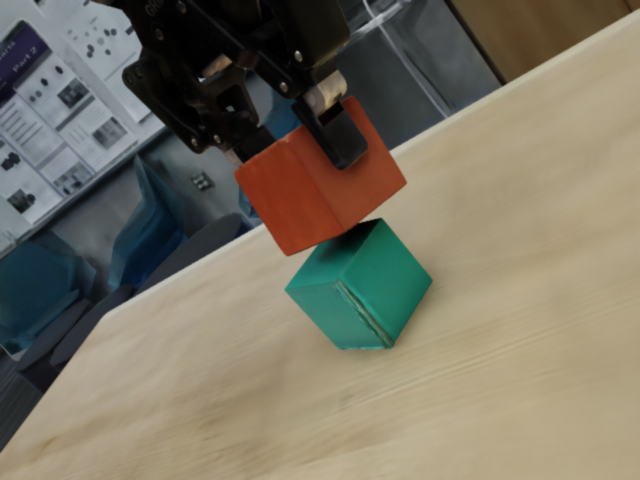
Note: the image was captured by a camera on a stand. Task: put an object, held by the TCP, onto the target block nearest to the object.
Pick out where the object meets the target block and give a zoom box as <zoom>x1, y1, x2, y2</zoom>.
<zoom>270, 110, 500, 340</zoom>
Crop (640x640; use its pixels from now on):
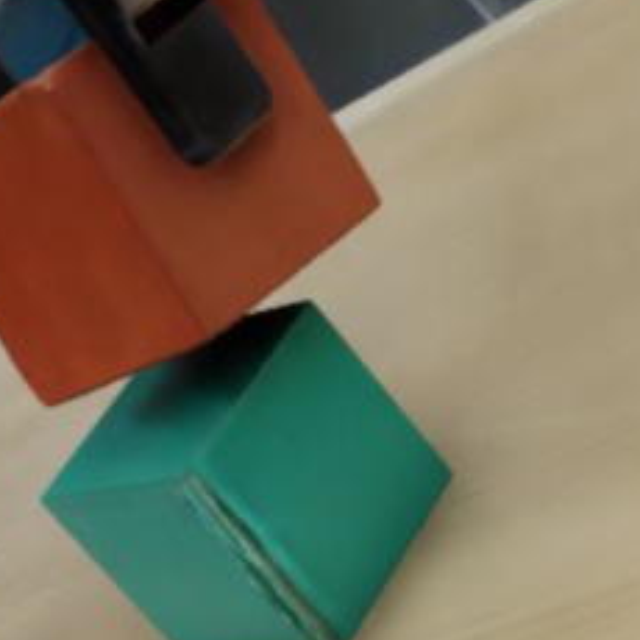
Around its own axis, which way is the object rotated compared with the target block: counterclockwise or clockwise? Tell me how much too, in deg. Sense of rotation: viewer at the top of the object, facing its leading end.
Counterclockwise, 4°
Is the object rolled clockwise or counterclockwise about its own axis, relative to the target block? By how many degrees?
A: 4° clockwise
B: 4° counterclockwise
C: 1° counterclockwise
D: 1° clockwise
B
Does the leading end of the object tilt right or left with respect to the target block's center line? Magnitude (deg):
Left, 9°
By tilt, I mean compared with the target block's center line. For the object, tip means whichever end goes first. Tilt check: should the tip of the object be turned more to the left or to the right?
right
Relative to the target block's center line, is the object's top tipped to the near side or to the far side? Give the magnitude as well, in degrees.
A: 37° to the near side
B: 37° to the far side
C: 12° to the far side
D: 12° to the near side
C
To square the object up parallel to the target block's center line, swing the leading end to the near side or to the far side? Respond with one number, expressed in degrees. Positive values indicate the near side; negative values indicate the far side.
-12
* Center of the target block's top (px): (173, 399)
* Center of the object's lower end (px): (213, 310)
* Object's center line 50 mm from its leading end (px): (60, 66)
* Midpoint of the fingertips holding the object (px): (151, 204)
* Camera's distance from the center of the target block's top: 35.3 cm
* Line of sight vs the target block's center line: 69°
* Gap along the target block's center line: 0.81 cm
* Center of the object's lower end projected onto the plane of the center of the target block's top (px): (241, 342)
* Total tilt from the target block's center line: 15°
